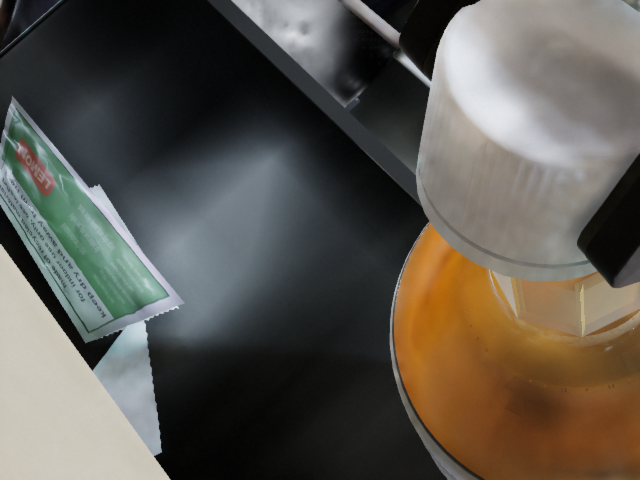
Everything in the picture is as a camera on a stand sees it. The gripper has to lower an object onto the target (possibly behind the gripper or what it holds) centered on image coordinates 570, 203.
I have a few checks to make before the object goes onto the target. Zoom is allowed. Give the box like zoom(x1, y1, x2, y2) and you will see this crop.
zoom(290, 50, 640, 400)
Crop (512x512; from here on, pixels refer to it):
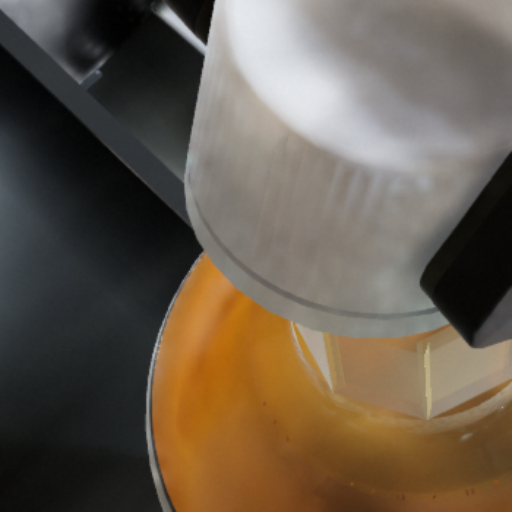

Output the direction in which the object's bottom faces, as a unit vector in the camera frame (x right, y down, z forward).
[-0.06, 0.56, 0.83]

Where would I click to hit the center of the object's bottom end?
(351, 199)

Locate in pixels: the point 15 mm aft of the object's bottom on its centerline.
(383, 96)

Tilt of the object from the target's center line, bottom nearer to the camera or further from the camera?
nearer

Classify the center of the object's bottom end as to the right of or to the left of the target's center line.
left

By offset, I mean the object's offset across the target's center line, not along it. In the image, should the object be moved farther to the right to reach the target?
Yes

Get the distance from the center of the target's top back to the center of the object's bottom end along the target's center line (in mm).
7

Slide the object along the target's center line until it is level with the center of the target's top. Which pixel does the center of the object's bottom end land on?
(354, 228)
